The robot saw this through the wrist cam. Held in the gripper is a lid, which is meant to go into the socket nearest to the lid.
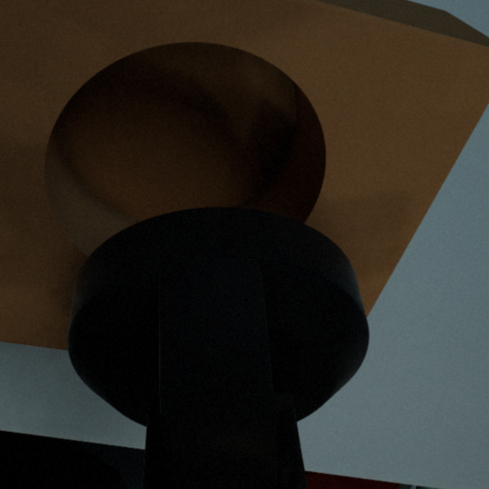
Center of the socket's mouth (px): [187, 178]
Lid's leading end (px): [214, 303]
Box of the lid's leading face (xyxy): [73, 206, 356, 375]
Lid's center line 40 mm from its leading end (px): [222, 455]
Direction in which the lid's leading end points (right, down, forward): [0.00, -0.67, 0.74]
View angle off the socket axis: 32 degrees
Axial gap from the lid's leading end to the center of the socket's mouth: 1.8 cm
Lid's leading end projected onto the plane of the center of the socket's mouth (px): [206, 260]
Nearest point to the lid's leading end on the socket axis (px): [194, 216]
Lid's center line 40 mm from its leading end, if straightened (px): [239, 434]

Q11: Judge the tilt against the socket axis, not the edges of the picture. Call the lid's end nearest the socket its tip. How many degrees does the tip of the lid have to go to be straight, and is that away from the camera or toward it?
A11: 11°, away from the camera

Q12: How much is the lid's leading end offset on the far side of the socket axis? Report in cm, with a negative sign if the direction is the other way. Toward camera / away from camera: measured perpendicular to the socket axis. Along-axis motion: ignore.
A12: 2.9

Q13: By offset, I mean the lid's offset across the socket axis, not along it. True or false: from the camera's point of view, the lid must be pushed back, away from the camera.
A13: False

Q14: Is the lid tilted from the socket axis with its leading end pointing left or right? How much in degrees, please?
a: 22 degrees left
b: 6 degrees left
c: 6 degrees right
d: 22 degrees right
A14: c
